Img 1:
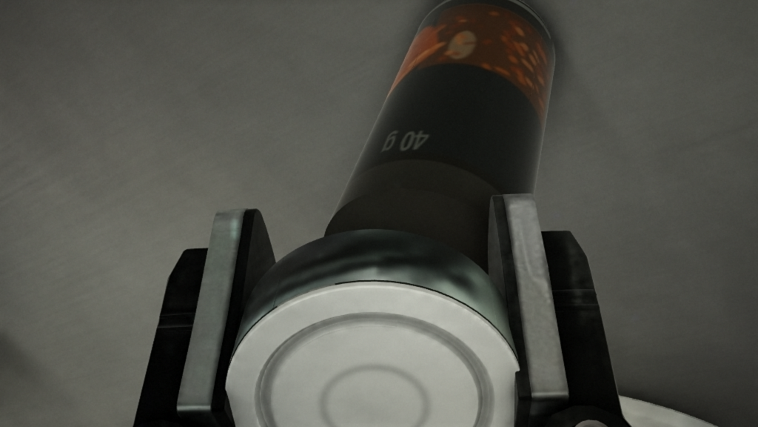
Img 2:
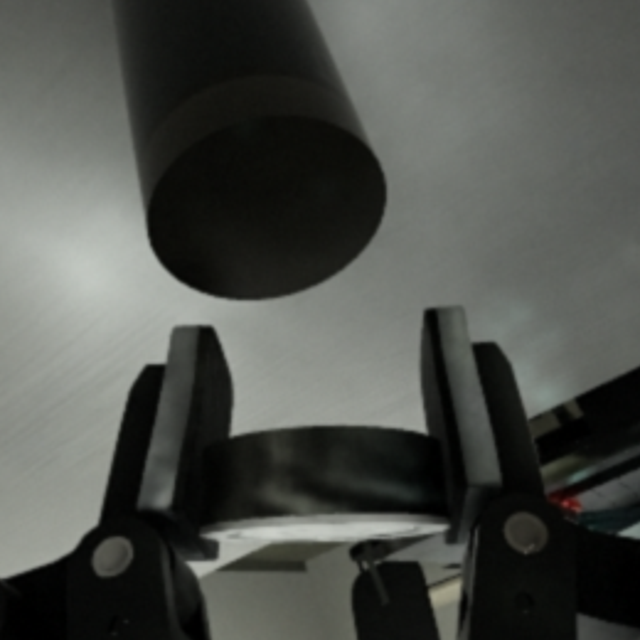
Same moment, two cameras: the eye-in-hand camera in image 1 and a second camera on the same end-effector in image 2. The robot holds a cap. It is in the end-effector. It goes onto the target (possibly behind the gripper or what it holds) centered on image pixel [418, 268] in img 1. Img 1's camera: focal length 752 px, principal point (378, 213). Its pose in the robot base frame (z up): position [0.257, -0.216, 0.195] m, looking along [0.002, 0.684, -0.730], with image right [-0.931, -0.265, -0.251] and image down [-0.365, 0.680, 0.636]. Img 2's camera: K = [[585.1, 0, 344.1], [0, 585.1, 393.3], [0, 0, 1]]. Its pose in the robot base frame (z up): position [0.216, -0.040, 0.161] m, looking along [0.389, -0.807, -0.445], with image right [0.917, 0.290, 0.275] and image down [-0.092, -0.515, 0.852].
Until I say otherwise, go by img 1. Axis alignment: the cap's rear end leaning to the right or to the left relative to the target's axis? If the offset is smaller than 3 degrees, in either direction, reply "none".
Right

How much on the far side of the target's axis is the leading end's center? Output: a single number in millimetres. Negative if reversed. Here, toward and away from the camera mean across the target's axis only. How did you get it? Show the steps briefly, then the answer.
Img 1: leading end at (376, 344), target at (418, 268)
Img 2: leading end at (323, 455), target at (272, 223)
Let g be the gap along the axis, d the offset away from img 1's camera, and s the offset to the right in img 1
s ≈ -2.9 mm
In img 1 it looks 12.7 mm out along the axis: 0.72 g + 0.69 d + 0.01 s = 12.7
In img 2 it looks 38.1 mm out along the axis: 0.72 g - 0.66 d - 0.22 s = 38.1
Solving: g = 35.2 mm, d = -18.3 mm
=> -18.3

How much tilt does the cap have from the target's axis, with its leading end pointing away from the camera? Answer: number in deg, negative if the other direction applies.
13
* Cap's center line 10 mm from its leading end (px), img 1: (375, 392)
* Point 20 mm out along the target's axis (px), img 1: (395, 345)
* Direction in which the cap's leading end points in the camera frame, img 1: [0.02, -0.51, 0.86]
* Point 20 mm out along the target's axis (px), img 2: (301, 318)
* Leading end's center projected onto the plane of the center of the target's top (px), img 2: (277, 292)
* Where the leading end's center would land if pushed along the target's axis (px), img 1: (425, 197)

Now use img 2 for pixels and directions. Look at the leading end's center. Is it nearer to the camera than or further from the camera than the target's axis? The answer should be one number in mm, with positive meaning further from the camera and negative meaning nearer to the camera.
18.3
